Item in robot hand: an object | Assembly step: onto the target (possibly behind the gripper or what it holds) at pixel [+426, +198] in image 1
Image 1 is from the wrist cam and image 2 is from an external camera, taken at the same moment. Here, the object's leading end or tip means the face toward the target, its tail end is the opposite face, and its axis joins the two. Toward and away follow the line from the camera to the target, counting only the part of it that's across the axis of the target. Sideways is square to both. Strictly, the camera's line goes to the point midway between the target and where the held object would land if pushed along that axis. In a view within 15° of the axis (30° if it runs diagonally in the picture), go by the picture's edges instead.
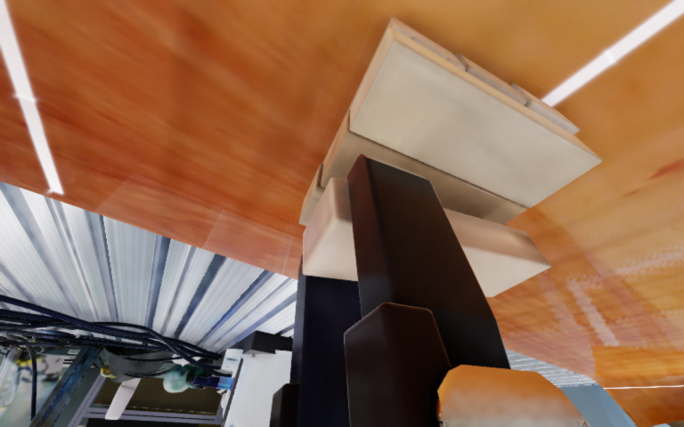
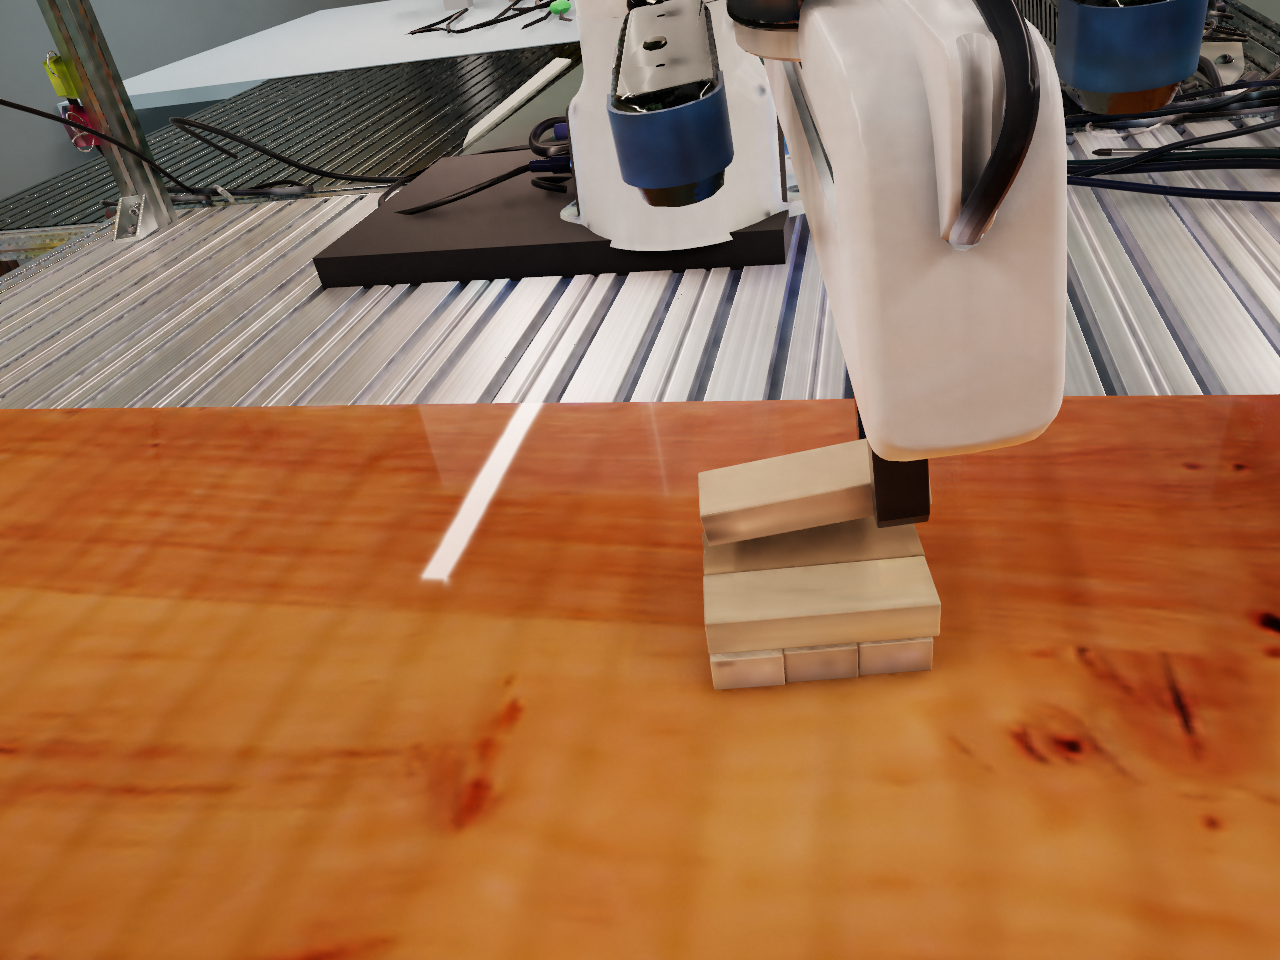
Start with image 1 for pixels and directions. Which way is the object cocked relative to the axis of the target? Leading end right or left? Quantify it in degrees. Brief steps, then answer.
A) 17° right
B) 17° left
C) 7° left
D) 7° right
Leading end at x=421, y=231
10 mm back along its center line: x=432, y=257
If it were straight, that would be at x=427, y=257
The difference has a component of 4.6 px right
At about 3.42 px/mm, that's 4.6 / 3.42 = 1.3 mm
Its tail end leans asin(1.3 / 10) = 7° that way, so its leading end points left
Answer: C
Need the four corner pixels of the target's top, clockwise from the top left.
x=346, y=130, x=530, y=209, x=477, y=242, x=318, y=187
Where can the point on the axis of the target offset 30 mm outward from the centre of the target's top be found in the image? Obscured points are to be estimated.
x=446, y=272
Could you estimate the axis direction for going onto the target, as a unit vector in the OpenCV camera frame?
[0.05, -0.74, 0.67]
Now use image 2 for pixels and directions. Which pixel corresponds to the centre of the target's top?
x=808, y=542
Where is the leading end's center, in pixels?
x=813, y=504
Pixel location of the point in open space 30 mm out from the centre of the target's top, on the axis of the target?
x=805, y=472
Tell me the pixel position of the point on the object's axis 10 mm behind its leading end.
x=809, y=482
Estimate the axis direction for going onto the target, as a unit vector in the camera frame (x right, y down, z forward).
[0.14, 0.82, 0.56]
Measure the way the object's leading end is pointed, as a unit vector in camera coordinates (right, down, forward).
[0.27, 0.76, 0.59]
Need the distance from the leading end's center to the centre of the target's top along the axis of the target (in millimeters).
14.1
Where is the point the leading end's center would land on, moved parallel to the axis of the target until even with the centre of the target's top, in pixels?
x=815, y=536
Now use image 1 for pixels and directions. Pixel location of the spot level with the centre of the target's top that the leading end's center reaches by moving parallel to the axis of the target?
x=415, y=201
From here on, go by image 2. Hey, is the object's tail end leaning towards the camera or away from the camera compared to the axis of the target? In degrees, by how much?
4° towards
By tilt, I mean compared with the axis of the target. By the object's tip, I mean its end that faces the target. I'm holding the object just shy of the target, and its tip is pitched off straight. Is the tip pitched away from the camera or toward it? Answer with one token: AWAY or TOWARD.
AWAY
